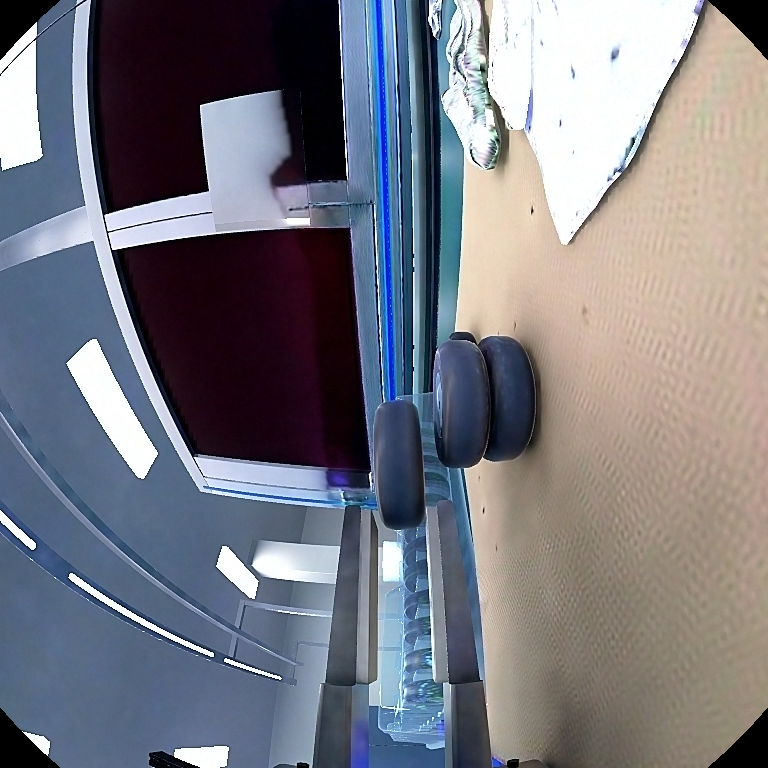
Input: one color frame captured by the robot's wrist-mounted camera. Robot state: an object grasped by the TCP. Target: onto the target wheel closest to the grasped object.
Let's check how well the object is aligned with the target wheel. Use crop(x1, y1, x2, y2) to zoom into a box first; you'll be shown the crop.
crop(220, 300, 660, 740)
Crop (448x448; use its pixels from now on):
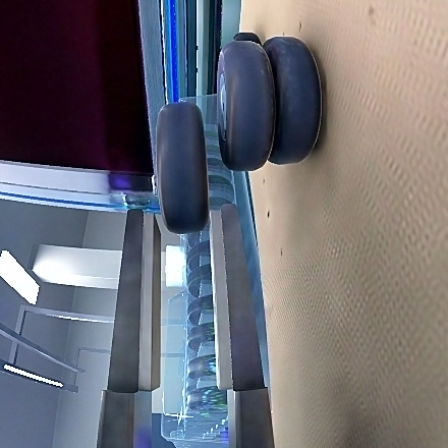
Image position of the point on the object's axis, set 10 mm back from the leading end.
(175, 168)
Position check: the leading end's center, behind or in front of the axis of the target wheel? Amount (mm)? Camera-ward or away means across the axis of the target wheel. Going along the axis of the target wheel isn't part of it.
Unclear from this view: probably between 10.0 mm in front and 1.0 mm behind. A closer look or another angle would help.
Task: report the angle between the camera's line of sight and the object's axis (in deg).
88.1°
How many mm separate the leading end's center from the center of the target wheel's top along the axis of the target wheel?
5.5 mm
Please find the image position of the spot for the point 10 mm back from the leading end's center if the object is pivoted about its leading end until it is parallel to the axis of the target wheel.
(175, 167)
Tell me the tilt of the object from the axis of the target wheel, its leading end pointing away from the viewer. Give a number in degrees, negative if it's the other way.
-1.3
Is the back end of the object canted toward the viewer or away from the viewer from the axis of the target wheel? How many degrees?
away, 1.3°
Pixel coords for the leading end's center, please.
(205, 166)
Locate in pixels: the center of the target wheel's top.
(220, 106)
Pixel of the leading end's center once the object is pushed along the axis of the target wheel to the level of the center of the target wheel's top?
(222, 166)
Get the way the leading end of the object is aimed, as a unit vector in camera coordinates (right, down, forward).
[1.00, -0.07, -0.06]
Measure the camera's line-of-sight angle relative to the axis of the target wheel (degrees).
84.0°
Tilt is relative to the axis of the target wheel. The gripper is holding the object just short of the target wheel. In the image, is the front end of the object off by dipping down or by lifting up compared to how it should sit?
up
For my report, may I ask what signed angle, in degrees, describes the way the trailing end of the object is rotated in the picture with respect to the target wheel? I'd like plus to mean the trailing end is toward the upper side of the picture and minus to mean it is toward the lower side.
-2.8°
